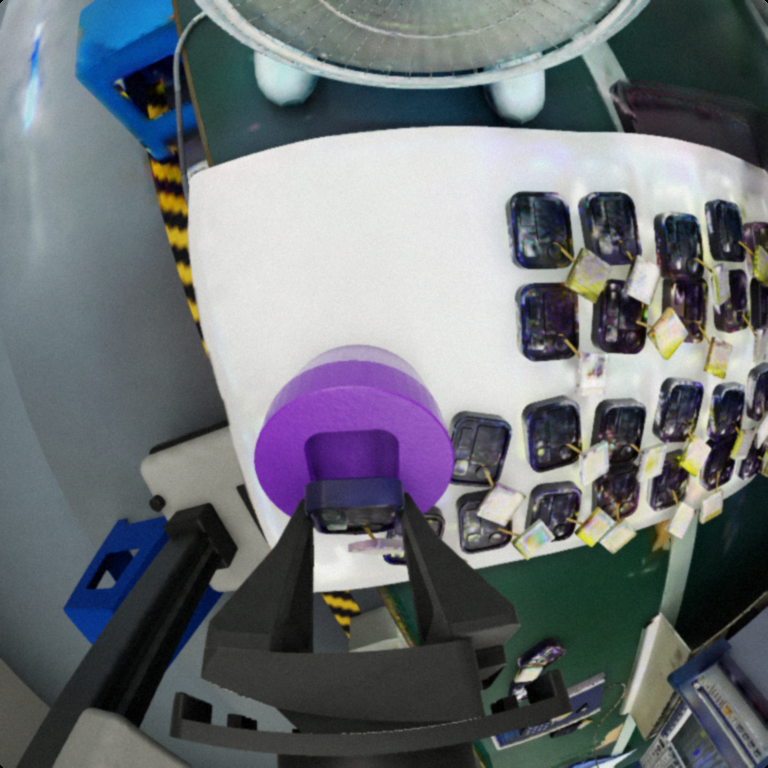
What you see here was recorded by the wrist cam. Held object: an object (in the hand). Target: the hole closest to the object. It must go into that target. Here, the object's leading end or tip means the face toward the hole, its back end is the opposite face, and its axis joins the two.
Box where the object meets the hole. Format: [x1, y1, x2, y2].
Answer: [260, 400, 430, 570]
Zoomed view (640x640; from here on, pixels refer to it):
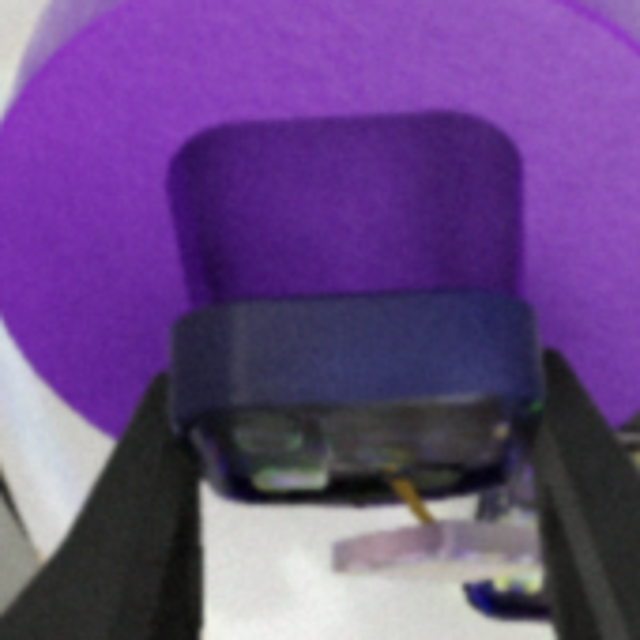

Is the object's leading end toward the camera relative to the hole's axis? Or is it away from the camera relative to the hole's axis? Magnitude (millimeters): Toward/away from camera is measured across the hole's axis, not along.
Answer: Away, 0.2 mm

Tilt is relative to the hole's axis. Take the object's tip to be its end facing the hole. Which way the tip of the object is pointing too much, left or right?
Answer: It points too much to the left.

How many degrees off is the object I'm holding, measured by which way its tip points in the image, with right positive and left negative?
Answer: -3°

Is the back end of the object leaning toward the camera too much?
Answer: No

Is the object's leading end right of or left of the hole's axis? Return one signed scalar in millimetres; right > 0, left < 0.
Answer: 0.4

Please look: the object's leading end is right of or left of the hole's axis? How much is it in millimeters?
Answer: Right, 0.4 mm
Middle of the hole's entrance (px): (354, 280)
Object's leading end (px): (357, 359)
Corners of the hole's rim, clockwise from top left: (152, 125), (523, 104), (525, 405), (216, 421)
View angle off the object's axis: 73 degrees
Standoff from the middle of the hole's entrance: 13.5 mm
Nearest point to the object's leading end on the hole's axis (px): (354, 358)
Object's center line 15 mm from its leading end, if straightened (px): (358, 455)
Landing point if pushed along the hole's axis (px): (357, 281)
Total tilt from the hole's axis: 26 degrees
